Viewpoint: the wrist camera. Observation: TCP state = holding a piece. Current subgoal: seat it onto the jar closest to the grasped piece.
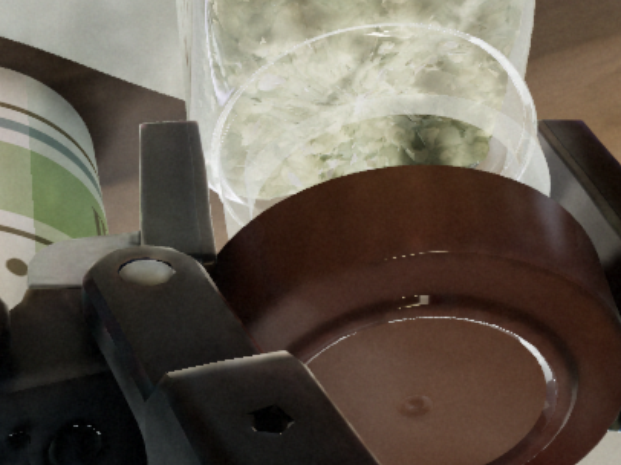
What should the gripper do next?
Tilt the piece's tail end 5° farther from the camera, pivoting on its leading end. Move the piece 1.8 mm right. Then push it straight on.
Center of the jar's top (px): (387,212)
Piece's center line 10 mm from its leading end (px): (410,387)
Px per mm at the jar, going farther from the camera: 5.6
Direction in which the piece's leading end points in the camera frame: [-0.02, -0.63, 0.78]
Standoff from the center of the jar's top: 13.9 mm
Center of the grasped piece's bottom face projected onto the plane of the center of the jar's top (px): (374,221)
